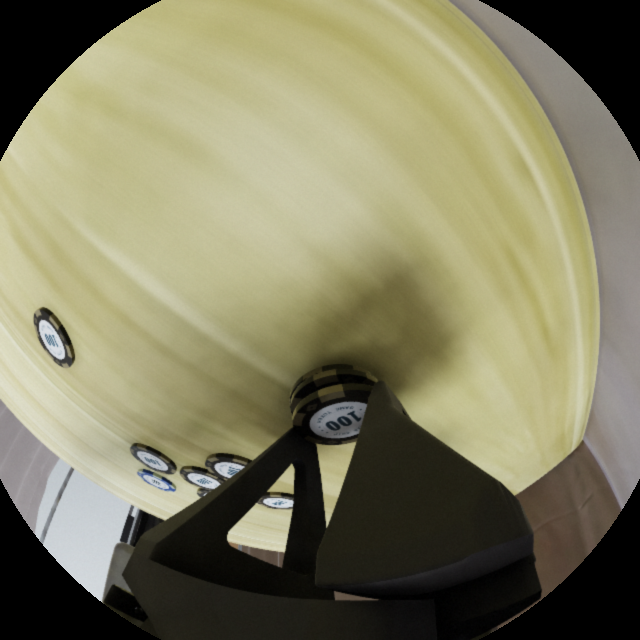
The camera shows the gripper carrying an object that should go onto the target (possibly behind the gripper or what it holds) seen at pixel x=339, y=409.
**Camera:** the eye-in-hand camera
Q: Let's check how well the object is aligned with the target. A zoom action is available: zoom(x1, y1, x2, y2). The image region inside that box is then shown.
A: zoom(230, 280, 440, 490)
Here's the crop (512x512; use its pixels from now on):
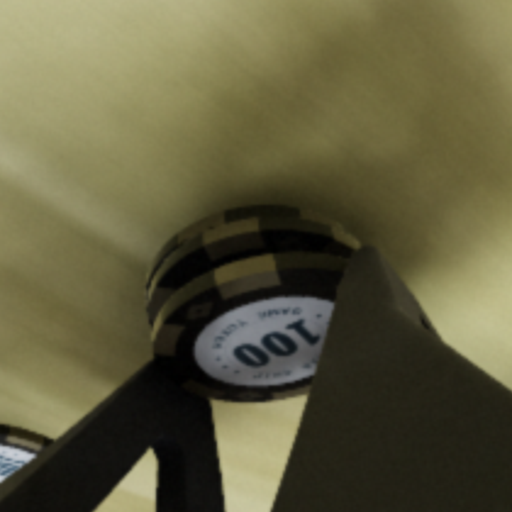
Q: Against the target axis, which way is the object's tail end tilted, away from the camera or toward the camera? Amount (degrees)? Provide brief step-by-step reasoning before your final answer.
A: Leading end at (273, 330)
10 mm back along its center line: (282, 380)
If it were straight, that would be at (279, 378)
The difference has a component of 2.7 px away from the camera
At about 3.4 px/mm, that's 2.7 / 3.4 = 0.8 mm
Its tail end leans asin(0.8 / 10) = 5° that way, so its leading end points toward the camera
So: 5° away
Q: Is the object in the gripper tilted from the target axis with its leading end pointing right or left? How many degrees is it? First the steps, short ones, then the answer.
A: Leading end at (273, 330)
10 mm back along its center line: (282, 380)
If it were straight, that would be at (279, 378)
The difference has a component of 2.3 px right
At about 6.39 px/mm, that's 2.3 / 6.39 = 0.4 mm
Its tail end leans asin(0.4 / 10) = 2° that way, so its leading end points left
So: 2° left
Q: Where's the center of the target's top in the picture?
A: (265, 316)
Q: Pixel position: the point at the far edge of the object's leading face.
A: (279, 386)
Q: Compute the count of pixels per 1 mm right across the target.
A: 5.9
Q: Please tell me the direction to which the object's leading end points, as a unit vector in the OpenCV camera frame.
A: [-0.09, -0.54, 0.83]
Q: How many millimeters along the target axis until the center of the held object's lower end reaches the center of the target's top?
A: 3.0 mm
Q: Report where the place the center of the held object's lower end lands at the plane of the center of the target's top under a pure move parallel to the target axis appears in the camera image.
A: (271, 317)
